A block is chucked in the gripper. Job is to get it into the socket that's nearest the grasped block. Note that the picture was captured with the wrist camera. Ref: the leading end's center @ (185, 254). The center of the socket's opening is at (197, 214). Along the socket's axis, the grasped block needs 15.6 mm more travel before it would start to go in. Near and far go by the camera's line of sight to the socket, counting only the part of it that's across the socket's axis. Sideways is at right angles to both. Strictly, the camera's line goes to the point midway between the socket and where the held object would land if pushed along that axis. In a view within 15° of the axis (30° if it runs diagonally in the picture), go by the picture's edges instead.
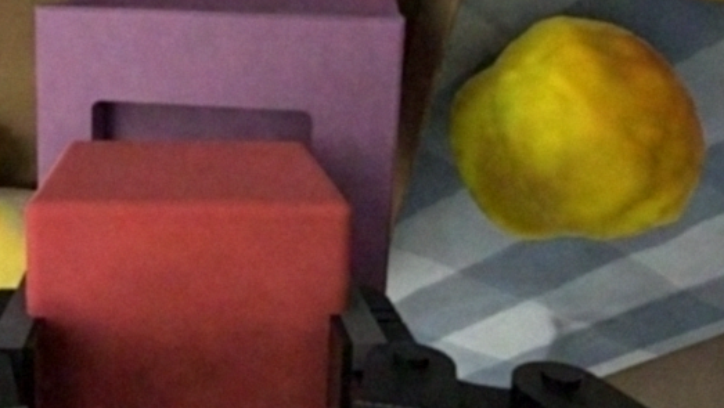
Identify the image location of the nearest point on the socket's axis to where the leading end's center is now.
(184, 236)

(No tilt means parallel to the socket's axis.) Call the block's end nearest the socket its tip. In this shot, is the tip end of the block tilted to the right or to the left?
It's tilted to the left.

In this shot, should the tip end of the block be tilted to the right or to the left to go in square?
It should be tilted to the right.

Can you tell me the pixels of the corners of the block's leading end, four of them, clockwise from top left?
(67, 139), (304, 140), (296, 362), (70, 365)

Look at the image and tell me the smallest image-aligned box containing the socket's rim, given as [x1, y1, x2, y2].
[90, 99, 312, 328]

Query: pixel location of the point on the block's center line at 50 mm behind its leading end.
(188, 363)

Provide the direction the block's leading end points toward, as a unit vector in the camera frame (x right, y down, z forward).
[-0.07, -0.18, 0.98]

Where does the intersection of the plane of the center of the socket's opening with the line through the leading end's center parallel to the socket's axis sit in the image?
(198, 231)

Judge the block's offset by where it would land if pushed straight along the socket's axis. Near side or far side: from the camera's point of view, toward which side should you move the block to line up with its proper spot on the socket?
Near side

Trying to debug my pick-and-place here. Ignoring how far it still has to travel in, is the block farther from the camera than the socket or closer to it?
Farther

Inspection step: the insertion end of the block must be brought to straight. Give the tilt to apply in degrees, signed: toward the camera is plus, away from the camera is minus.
6°

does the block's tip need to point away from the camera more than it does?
no

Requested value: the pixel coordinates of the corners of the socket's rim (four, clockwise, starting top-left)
(90, 99), (312, 110), (302, 328), (92, 310)
